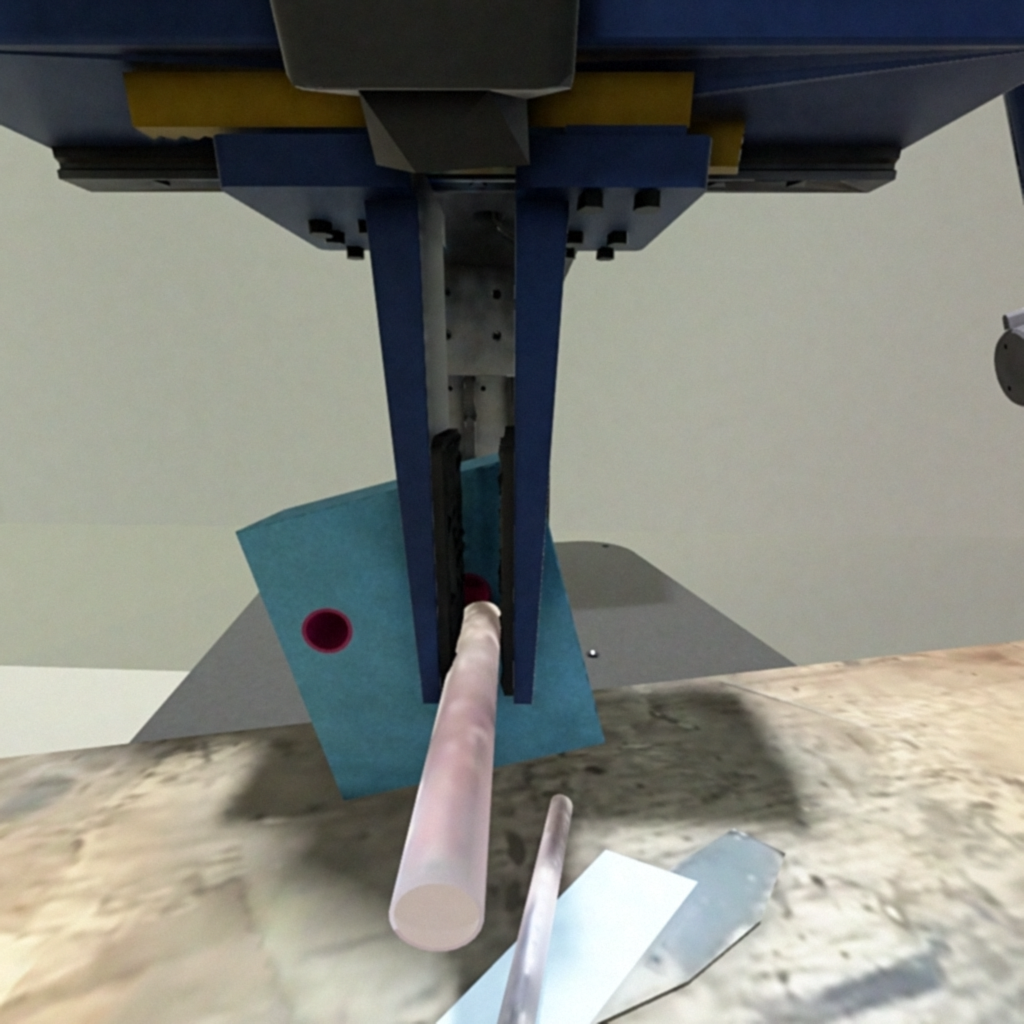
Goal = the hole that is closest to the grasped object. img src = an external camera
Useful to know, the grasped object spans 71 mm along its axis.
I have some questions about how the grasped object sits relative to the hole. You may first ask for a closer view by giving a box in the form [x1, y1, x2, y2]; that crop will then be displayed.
[360, 530, 550, 720]
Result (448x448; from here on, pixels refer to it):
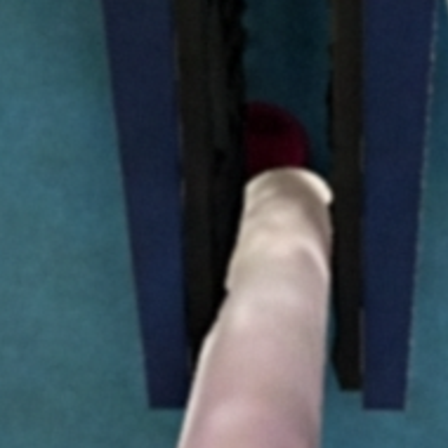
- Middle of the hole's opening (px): (250, 155)
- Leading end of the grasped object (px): (285, 208)
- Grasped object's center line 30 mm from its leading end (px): (259, 377)
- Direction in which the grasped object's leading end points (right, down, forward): [0.01, -0.24, 0.97]
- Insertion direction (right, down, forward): [0.01, -0.22, 0.98]
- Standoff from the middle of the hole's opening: 5.8 mm
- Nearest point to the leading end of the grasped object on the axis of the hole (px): (244, 177)
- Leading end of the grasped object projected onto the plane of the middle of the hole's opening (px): (288, 186)

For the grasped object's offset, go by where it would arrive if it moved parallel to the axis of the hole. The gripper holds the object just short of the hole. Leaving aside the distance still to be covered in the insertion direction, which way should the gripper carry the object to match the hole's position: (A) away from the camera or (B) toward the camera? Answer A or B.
B

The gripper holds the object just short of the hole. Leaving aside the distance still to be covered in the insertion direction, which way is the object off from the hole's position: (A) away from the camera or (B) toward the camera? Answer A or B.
A

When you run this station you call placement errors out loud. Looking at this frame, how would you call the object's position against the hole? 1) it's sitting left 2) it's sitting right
2

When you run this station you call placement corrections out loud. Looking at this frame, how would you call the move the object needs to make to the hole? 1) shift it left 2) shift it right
1

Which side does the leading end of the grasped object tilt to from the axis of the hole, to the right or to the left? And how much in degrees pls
Left, 1°
